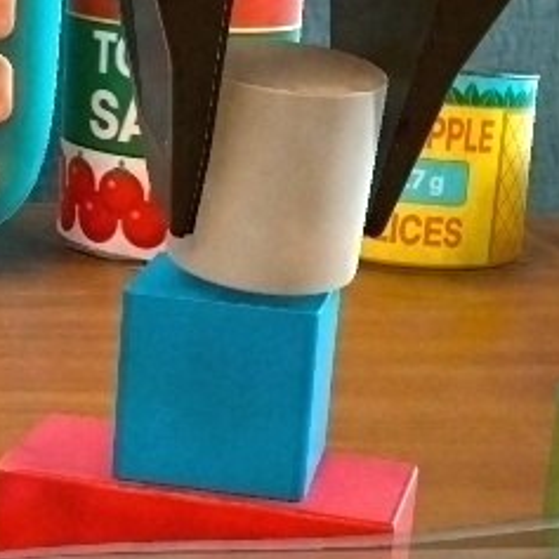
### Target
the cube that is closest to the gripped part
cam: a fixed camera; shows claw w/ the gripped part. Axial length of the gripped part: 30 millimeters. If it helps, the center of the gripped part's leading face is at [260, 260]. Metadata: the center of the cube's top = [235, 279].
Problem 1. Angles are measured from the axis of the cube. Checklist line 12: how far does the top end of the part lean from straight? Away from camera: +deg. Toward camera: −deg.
-7.3°
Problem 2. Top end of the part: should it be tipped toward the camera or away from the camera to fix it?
away
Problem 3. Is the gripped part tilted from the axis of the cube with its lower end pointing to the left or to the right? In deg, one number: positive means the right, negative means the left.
-3.1
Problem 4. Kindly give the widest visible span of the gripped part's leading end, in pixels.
192 px
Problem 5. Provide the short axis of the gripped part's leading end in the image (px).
66 px
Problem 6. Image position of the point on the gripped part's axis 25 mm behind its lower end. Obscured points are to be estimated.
[284, 97]
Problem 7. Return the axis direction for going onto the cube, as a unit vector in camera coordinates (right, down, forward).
[-0.07, 0.95, 0.31]
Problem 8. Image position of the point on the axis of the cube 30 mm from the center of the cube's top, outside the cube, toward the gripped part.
[252, 77]
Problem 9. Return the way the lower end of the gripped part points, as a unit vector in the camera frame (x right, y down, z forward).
[-0.12, 0.90, 0.43]
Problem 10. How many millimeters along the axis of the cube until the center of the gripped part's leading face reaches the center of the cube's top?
3.1 mm
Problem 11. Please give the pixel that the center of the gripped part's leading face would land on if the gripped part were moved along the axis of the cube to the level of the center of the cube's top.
[258, 280]
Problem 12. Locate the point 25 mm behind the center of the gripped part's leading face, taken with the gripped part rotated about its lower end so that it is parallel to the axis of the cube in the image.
[274, 91]
